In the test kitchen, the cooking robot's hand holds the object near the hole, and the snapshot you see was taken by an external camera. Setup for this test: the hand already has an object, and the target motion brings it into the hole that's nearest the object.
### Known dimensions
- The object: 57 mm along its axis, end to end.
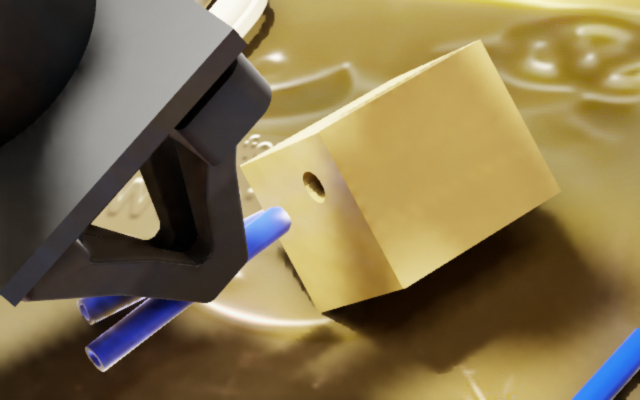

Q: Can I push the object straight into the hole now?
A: No. Tilt the object's tail end 6 deg toward the top of the picture and 7 deg to the near side, pivoting on its leading end. Shift the object 2.2 mm toward the top of the picture and 1.9 mm to the near side. Then guide it straight in.

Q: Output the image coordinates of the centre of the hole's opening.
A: (314, 187)

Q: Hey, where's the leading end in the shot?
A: (285, 214)

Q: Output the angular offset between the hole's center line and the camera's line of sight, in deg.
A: 62

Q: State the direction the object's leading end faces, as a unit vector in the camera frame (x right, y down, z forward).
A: [0.74, -0.57, 0.36]

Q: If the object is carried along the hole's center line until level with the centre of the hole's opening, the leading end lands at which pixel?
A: (315, 197)
